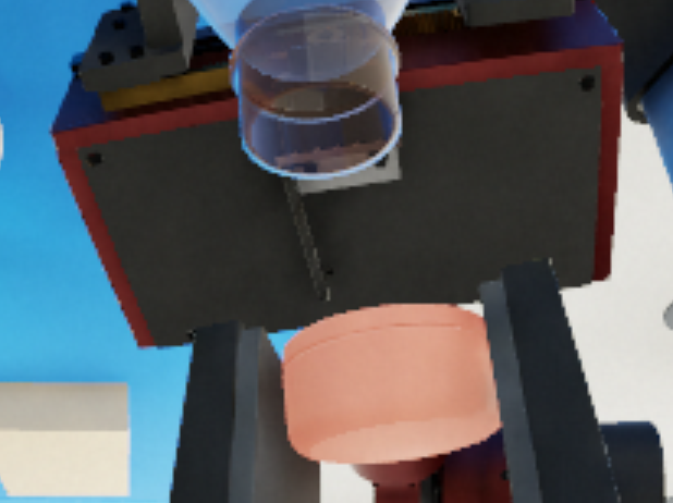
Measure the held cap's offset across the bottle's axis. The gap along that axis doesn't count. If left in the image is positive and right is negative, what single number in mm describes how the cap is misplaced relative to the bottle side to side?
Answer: -5.4 mm

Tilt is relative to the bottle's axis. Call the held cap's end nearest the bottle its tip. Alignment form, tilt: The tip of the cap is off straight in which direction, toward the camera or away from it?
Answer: The tip is off straight by 4° toward the camera.

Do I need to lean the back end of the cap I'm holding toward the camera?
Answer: Yes.

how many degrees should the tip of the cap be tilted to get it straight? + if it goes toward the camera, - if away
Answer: -4°

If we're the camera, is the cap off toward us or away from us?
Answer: away from us

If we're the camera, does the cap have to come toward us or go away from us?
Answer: toward us

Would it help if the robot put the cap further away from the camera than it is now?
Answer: No
